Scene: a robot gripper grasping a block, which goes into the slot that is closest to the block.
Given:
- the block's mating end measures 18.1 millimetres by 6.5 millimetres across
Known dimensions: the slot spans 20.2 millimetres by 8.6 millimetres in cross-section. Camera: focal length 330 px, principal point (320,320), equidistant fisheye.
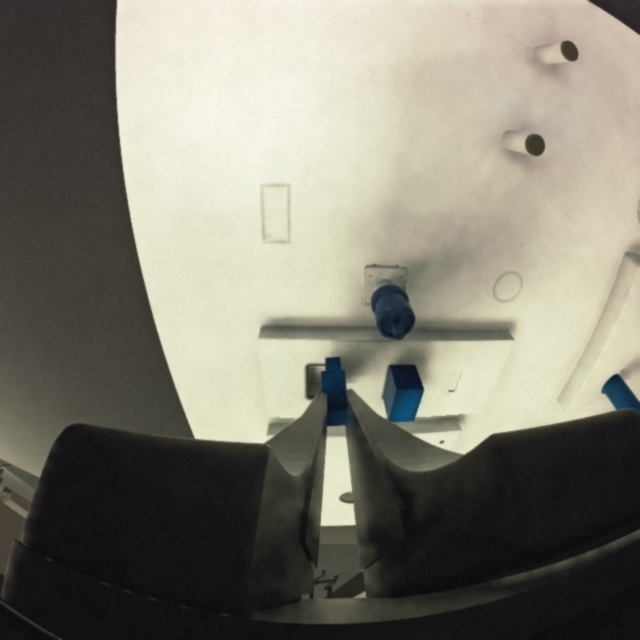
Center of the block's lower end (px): (334,372)
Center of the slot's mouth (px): (318,382)
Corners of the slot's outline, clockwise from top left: (308,366), (328,366), (327,398), (308,398)
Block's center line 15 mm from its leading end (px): (335,397)
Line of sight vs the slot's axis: 44 deg
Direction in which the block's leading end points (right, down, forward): [0.01, -0.54, 0.84]
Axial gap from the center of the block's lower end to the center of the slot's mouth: 0.3 mm
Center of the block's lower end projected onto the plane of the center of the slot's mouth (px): (334,372)

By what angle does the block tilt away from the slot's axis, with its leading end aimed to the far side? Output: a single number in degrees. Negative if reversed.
1

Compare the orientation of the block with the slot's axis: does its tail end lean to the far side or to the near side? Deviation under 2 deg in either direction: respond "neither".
neither

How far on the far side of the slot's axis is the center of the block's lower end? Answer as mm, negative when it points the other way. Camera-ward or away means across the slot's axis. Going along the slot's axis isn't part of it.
-6.3

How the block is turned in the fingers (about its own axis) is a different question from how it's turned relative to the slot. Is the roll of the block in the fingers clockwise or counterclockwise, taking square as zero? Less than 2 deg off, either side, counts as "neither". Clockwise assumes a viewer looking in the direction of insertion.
Counterclockwise

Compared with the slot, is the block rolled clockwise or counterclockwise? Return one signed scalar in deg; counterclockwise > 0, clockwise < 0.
8

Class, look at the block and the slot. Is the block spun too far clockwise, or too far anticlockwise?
anticlockwise

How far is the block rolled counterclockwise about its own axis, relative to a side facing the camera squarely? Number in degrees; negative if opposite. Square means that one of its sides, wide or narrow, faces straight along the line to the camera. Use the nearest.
3
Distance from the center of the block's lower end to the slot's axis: 9.7 mm
